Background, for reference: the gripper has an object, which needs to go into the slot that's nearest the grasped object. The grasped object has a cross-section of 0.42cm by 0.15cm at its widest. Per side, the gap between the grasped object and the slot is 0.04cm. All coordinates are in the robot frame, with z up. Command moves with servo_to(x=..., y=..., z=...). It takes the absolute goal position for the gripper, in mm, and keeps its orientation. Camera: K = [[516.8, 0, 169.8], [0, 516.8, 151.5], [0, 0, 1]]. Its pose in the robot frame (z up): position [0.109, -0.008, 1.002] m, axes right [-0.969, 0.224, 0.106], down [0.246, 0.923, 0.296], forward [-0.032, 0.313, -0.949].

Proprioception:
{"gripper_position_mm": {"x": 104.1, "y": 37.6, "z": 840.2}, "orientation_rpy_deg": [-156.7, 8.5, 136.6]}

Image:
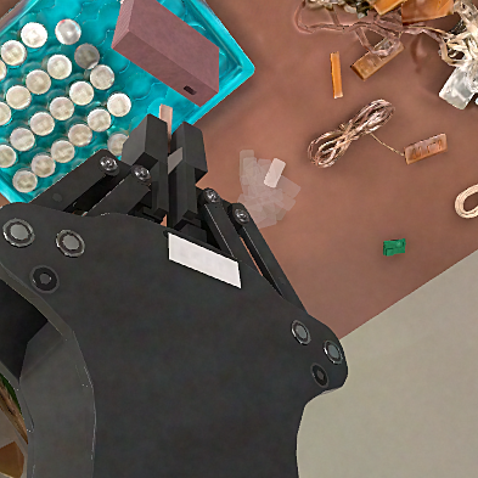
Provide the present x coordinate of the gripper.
104.1 mm

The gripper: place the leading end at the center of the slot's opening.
servo_to(x=93.6, y=37.2, z=825.8)

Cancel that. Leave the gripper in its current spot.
servo_to(x=104.1, y=37.6, z=840.2)
